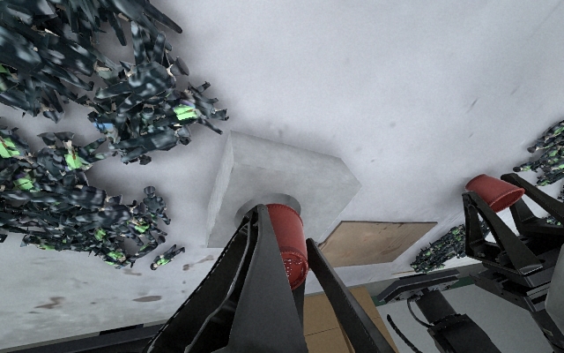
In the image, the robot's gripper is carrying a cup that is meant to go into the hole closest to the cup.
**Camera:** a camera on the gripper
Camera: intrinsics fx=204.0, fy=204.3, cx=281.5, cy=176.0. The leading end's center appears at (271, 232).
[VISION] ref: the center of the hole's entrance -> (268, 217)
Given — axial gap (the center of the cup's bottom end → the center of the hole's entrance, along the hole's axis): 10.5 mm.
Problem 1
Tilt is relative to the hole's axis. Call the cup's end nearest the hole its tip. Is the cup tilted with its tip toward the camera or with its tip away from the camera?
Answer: It's tilted 20° with its tip away from the camera.
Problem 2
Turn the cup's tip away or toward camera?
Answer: toward
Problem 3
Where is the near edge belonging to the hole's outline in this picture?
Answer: (263, 194)
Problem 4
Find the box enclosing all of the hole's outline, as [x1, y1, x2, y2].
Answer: [234, 193, 300, 237]
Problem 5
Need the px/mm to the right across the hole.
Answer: 1.6
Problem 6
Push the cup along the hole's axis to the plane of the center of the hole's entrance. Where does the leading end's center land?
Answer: (268, 218)
